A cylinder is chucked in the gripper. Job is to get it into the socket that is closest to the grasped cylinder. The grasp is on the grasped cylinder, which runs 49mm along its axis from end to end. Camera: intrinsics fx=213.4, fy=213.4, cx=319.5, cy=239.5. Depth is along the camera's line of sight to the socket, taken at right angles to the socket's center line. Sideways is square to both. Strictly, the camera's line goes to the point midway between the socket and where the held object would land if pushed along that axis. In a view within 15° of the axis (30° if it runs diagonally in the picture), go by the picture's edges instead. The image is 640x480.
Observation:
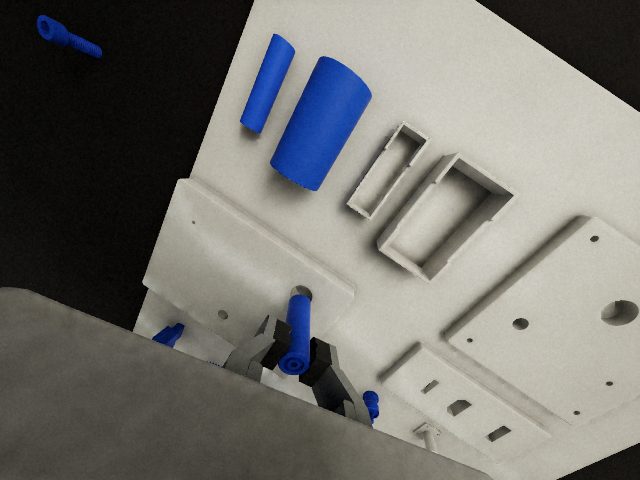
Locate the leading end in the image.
[299, 303]
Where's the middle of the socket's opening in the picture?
[301, 295]
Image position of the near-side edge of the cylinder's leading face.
[303, 294]
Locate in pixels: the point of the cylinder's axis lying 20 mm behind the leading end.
[297, 323]
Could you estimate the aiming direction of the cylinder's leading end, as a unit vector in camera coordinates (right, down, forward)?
[-0.03, -0.36, 0.93]
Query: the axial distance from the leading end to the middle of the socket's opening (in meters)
0.0048 m
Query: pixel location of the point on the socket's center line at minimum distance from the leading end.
[299, 299]
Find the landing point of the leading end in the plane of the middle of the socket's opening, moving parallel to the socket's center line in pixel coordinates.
[301, 299]
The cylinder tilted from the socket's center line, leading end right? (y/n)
No
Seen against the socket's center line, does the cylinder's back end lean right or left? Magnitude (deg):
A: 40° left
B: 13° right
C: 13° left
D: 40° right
B
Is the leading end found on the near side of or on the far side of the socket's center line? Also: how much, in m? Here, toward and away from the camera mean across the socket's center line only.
Far side, 0.0030 m
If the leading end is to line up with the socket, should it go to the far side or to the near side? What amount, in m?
Near side, 0.0030 m
